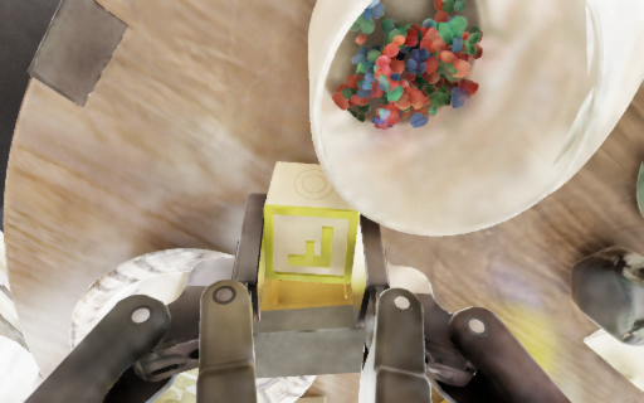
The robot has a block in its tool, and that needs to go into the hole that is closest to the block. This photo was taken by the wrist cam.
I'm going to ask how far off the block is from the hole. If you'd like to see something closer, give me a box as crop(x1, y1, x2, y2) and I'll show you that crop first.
crop(160, 93, 470, 403)
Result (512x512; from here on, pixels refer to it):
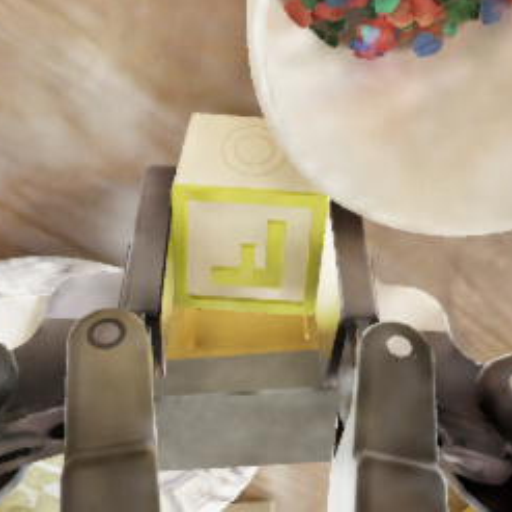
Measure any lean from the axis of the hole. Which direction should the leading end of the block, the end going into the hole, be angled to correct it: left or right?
right
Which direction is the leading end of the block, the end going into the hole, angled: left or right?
left
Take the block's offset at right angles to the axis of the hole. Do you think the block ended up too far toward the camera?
Yes
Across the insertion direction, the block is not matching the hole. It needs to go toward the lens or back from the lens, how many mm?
Back from the lens, 11.2 mm.
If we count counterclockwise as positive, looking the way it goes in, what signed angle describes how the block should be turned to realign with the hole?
2°
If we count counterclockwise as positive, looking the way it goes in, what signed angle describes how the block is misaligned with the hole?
-2°
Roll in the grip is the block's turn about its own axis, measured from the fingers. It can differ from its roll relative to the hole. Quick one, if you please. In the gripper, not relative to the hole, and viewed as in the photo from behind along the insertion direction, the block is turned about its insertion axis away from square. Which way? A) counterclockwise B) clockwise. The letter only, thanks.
B
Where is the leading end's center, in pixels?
[248, 264]
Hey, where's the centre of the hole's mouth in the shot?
[244, 297]
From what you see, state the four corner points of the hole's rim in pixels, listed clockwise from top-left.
[190, 261], [300, 253], [308, 340], [179, 348]
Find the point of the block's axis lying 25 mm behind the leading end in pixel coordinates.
[255, 167]
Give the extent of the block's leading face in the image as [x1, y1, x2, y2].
[173, 219, 315, 317]
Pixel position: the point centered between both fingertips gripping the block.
[247, 204]
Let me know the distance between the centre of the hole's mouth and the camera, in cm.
17.3 cm
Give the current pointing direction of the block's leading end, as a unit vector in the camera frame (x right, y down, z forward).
[-0.07, 0.85, 0.52]
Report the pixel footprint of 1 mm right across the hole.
4.0
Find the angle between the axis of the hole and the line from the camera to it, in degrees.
49°
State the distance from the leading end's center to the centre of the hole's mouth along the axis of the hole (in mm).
19.3 mm
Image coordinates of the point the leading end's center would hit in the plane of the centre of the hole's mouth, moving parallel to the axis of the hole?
[255, 328]
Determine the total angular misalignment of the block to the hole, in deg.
8°
